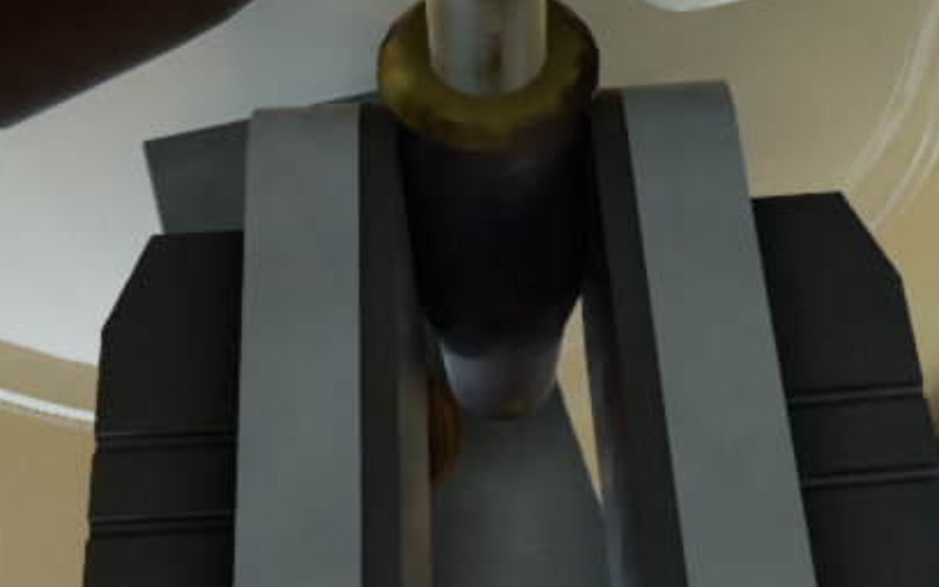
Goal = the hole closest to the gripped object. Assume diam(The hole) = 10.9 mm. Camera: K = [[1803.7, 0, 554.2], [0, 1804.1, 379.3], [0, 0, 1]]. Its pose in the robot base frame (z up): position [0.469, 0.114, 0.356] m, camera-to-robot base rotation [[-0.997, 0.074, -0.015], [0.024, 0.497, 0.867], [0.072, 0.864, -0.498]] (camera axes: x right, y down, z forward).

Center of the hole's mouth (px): (367, 433)
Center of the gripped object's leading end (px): (502, 380)
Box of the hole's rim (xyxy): [281, 359, 452, 510]
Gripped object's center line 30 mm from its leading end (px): (486, 32)
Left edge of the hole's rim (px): (279, 440)
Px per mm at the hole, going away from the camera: 13.7
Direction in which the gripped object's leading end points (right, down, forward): [0.00, 0.53, 0.85]
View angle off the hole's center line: 29 degrees
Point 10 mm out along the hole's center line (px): (355, 352)
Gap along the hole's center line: 8.7 mm
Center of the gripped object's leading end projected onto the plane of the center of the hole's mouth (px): (503, 449)
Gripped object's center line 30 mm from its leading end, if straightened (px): (499, 48)
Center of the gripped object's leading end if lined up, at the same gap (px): (356, 363)

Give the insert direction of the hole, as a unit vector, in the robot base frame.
[0.04, 1.00, 0.00]

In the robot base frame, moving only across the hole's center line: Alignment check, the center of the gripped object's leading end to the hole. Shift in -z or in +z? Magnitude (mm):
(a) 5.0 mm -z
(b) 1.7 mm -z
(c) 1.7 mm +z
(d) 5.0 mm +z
b

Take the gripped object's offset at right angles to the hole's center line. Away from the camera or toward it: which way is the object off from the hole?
toward

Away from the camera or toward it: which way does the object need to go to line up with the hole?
away

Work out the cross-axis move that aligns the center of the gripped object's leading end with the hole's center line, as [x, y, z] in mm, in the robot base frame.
[8.6, -0.4, -1.7]

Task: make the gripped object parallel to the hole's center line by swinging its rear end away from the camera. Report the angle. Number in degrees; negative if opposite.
-2

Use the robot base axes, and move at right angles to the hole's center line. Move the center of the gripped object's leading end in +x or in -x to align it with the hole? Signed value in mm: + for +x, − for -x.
+8.6
